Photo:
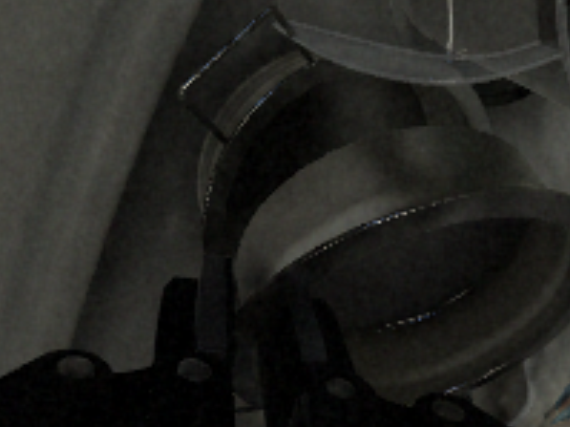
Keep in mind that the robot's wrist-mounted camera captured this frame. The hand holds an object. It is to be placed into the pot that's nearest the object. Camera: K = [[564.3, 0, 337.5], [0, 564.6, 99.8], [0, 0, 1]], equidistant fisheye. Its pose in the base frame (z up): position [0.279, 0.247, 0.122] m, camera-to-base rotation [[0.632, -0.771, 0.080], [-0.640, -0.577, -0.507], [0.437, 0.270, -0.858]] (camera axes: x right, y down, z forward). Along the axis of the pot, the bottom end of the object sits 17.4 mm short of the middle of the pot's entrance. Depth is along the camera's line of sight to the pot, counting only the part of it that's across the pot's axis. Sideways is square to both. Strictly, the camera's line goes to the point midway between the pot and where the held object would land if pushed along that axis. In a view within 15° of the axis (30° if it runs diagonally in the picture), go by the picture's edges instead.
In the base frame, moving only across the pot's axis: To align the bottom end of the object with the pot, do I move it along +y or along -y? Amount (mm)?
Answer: 0.0 mm

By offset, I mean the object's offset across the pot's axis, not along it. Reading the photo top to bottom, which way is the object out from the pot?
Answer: Toward the bottom

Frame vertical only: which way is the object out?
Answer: Toward the bottom

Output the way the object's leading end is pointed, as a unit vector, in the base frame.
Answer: [0.37, 0.08, -0.93]

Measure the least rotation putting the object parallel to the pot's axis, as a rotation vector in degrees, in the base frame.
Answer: [-5, 22, 0]

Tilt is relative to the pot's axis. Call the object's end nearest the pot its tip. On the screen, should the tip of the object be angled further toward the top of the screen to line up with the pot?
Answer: No

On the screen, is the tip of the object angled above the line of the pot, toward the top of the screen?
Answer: Yes

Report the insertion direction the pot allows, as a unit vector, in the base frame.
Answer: [0.00, 0.00, -1.00]

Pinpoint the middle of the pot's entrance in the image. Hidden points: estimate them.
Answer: x=367, y=210

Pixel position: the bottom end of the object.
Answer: x=393, y=244

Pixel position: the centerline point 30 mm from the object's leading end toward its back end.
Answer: x=428, y=337

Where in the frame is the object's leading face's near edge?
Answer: x=296, y=168

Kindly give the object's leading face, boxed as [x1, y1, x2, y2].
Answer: [236, 122, 533, 328]

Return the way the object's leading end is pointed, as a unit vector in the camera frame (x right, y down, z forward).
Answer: [-0.22, -0.58, 0.78]

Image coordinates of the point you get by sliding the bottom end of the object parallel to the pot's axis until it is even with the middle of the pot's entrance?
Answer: x=362, y=217
